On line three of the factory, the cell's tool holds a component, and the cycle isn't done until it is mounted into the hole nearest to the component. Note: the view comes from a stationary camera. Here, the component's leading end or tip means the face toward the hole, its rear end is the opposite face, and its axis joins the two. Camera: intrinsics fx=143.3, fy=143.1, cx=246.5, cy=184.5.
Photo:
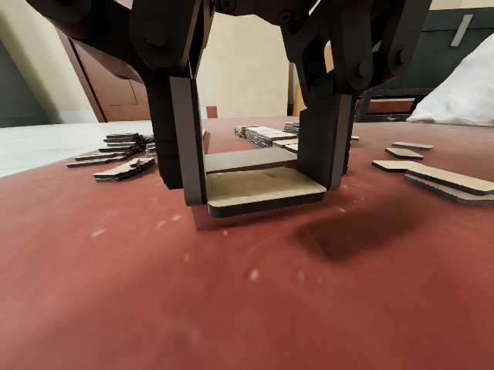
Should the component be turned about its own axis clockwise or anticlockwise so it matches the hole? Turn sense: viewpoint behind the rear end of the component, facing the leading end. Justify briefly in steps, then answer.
Across its leading end, its midline runs from (206, 178) to (288, 171)
Matched to the hole, that would run from (207, 181) to (289, 168)
So it's rolled about 4° clockwise
Answer: anticlockwise
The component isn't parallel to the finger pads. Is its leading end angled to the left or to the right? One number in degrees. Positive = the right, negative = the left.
-3
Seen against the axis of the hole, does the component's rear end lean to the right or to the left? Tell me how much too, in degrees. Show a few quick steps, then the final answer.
Leading end at (251, 174)
20 mm back along its center line: (267, 192)
If it were straight, that would be at (267, 192)
The difference has a component of 0.1 px to the left
At about 2.26 px/mm, that's 0.1 / 2.26 = 0.0 mm
Its rear end leans asin(0.0 / 20) = 0° that way
Answer: 0°
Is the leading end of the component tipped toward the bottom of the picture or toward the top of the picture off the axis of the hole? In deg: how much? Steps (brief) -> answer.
Leading end at (251, 174)
20 mm back along its center line: (267, 192)
If it were straight, that would be at (267, 192)
The difference has a component of 0.3 px toward the top of the picture
At about 2.12 px/mm, that's 0.3 / 2.12 = 0.1 mm
Its rear end leans asin(0.1 / 20) = 0° that way
Answer: 0°
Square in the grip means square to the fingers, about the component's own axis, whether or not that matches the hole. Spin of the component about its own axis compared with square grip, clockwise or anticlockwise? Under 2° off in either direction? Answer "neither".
neither
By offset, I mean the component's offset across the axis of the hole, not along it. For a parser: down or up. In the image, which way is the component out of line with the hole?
up
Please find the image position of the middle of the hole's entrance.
(247, 177)
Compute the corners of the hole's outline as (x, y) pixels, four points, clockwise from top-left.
(202, 178), (285, 166), (283, 176), (204, 189)
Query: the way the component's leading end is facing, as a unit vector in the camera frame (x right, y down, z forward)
[-0.31, -0.43, 0.85]
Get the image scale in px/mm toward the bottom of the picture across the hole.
1.6
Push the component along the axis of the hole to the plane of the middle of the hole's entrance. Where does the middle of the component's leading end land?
(246, 169)
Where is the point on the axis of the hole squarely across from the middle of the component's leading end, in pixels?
(251, 182)
